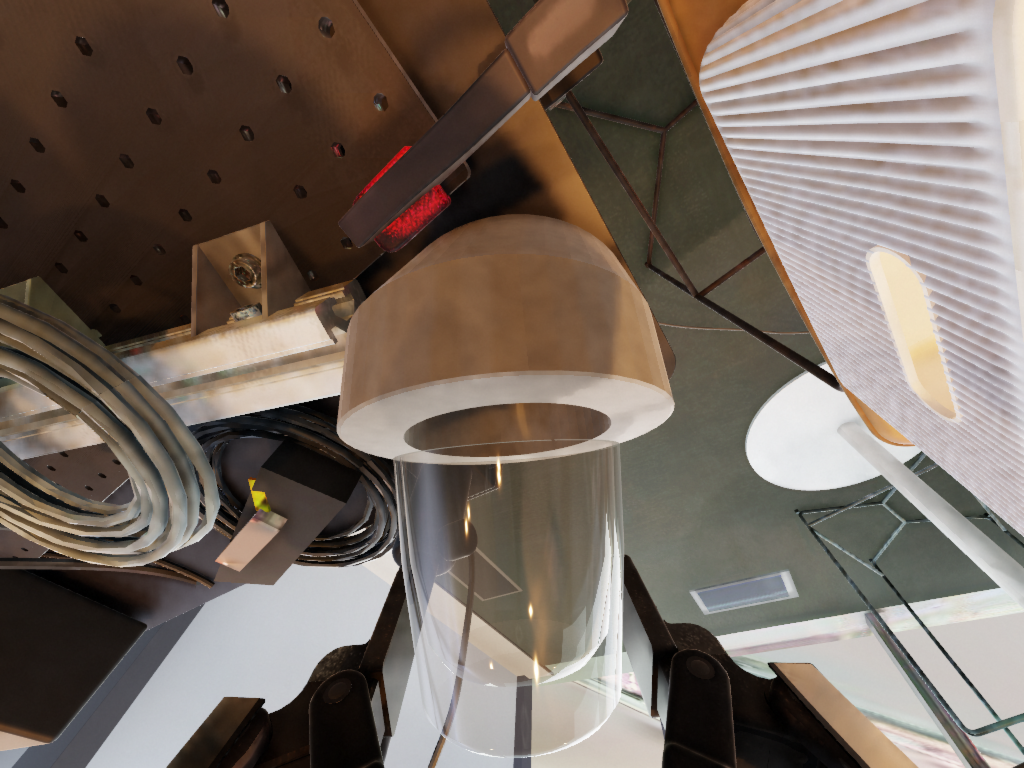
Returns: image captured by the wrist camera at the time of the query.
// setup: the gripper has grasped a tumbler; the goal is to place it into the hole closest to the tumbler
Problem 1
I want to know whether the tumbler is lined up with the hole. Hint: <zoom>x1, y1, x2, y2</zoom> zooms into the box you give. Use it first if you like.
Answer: <zoom>160, 120, 700, 660</zoom>
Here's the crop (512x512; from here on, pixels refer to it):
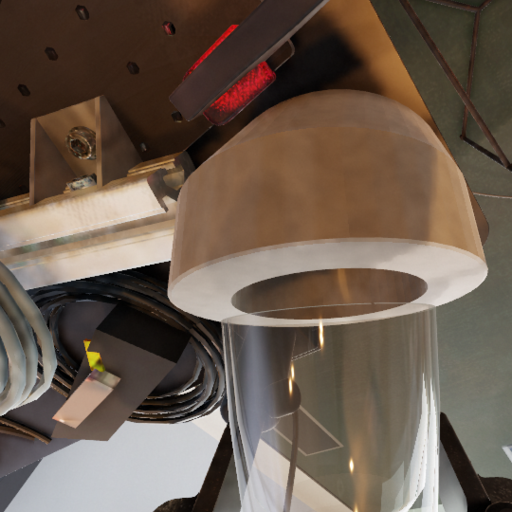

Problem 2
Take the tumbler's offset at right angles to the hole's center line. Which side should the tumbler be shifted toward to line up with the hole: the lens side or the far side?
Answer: the far side

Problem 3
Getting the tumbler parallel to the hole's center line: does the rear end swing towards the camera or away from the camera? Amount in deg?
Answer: Towards, 6.8°

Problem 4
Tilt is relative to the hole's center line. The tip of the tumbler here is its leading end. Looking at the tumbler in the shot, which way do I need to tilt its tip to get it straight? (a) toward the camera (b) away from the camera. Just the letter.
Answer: b
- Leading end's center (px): (329, 316)
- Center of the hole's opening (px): (330, 300)
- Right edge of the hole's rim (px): (425, 293)
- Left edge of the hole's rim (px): (234, 307)
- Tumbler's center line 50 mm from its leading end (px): (338, 467)
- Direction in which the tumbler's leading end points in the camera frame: [-0.07, -0.96, 0.26]
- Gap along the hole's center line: 9 mm
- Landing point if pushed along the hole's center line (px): (327, 291)
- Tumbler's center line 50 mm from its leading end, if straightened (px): (340, 472)
